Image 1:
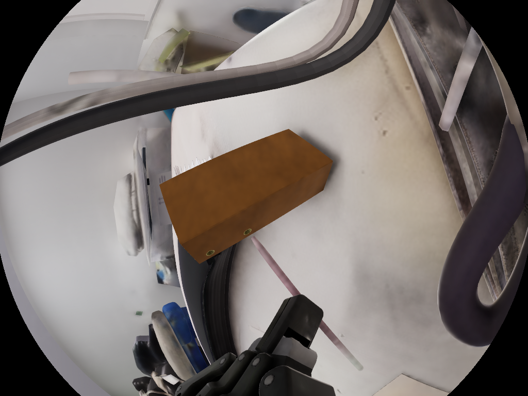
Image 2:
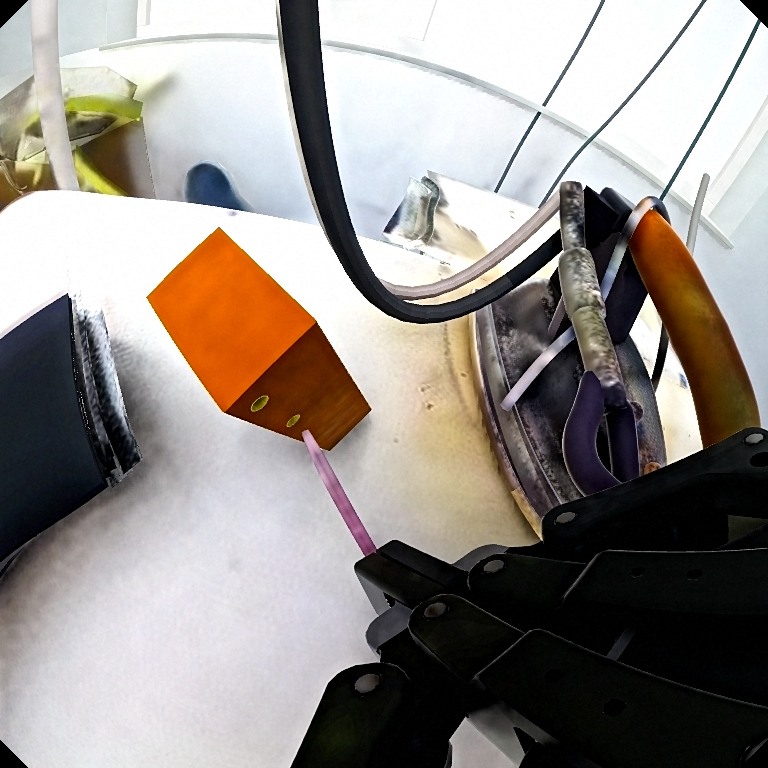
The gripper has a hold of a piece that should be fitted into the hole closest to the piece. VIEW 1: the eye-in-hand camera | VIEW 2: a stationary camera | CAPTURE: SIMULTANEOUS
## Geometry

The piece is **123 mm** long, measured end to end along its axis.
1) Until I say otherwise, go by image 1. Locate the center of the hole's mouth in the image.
(247, 231)
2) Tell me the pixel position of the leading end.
(252, 237)
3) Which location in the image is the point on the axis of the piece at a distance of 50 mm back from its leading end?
(303, 303)
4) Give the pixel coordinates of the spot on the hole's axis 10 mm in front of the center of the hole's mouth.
(256, 244)
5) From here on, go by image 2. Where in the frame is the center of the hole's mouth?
(293, 420)
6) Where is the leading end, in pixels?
(304, 431)
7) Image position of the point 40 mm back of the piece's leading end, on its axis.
(367, 546)
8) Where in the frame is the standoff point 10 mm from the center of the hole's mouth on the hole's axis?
(314, 443)
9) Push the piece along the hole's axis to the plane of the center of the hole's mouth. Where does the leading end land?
(294, 420)
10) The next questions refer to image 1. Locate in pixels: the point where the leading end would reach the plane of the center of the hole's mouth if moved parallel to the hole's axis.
(248, 231)
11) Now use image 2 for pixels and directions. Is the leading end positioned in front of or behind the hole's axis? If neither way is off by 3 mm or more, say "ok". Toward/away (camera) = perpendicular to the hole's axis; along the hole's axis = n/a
ok
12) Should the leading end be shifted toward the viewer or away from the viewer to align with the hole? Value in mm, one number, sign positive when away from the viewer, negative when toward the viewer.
-0.4
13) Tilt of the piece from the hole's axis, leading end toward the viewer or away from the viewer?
Toward
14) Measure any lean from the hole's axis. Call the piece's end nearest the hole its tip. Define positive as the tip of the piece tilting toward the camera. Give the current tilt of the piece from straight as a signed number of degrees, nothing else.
6
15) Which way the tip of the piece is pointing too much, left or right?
It points too much to the right.
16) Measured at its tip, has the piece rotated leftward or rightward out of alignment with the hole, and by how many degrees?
Rightward, 15°
